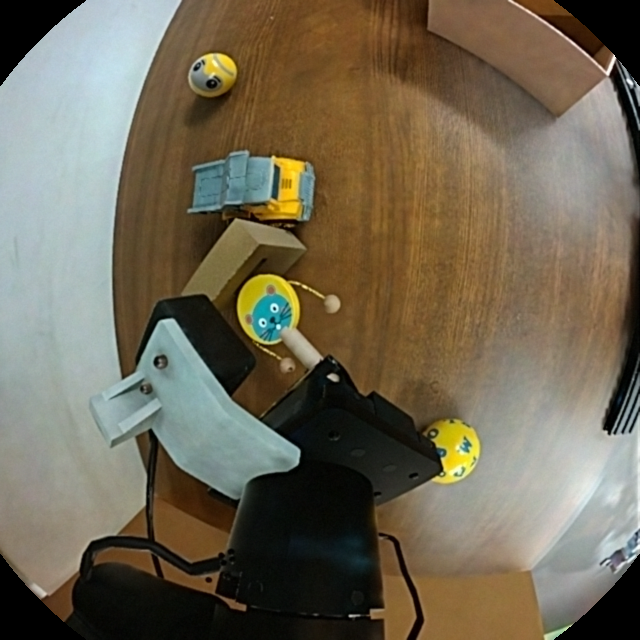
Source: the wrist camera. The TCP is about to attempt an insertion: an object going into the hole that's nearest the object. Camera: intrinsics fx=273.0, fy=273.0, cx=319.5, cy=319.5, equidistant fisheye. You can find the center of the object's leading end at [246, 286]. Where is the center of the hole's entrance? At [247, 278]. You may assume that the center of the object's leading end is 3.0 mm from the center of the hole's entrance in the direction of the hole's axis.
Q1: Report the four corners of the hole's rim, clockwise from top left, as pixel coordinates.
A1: [262, 258], [267, 258], [235, 296], [229, 298]
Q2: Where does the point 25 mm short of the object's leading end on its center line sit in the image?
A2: [266, 308]
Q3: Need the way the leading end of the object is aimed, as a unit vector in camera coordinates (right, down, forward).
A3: [-0.68, -0.71, 0.16]
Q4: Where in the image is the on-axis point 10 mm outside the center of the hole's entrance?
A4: [256, 287]
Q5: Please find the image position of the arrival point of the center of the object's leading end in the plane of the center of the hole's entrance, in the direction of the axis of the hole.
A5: [243, 283]
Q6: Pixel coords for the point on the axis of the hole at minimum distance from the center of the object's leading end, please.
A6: [250, 281]
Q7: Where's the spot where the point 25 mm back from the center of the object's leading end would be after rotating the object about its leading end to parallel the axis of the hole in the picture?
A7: [266, 310]
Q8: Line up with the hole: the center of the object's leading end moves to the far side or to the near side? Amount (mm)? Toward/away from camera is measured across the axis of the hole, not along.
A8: Unclear from this view: somewhere between 7.0 mm to the near side and 4.0 mm to the far side. I'd look again from closer, or from another side.
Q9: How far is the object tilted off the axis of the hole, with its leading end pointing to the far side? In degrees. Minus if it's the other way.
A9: +8
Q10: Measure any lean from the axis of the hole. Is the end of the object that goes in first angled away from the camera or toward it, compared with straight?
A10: away
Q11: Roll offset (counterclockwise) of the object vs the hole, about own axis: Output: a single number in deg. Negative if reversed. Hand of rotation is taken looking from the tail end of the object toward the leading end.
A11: +3
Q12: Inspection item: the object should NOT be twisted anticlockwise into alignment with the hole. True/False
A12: True
